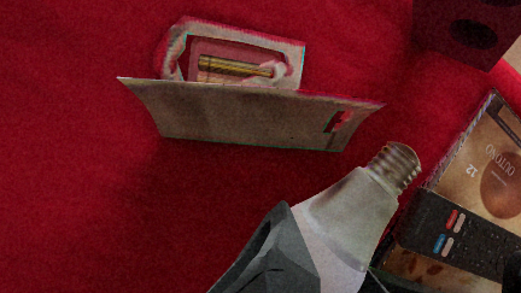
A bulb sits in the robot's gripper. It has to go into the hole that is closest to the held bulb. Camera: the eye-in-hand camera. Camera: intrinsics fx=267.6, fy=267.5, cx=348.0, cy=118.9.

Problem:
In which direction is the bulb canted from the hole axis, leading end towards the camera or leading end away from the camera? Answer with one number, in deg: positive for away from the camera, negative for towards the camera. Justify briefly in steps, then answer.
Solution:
If it were straight, the bulb would be seen about 85° from end-on
It's seen about 80° from end-on
Its back end leans 85 - 80 = 5° towards the camera, so its leading end points away from the camera
Answer: 5
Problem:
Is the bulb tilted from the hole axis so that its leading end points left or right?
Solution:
right
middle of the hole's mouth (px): (472, 35)
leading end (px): (410, 149)
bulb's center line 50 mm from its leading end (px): (353, 213)
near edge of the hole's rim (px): (479, 22)
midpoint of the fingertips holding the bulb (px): (313, 234)
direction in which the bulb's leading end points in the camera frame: [0.68, -0.72, 0.09]
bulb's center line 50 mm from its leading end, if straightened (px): (369, 224)
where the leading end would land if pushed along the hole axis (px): (472, 35)
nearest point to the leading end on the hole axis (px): (410, 149)
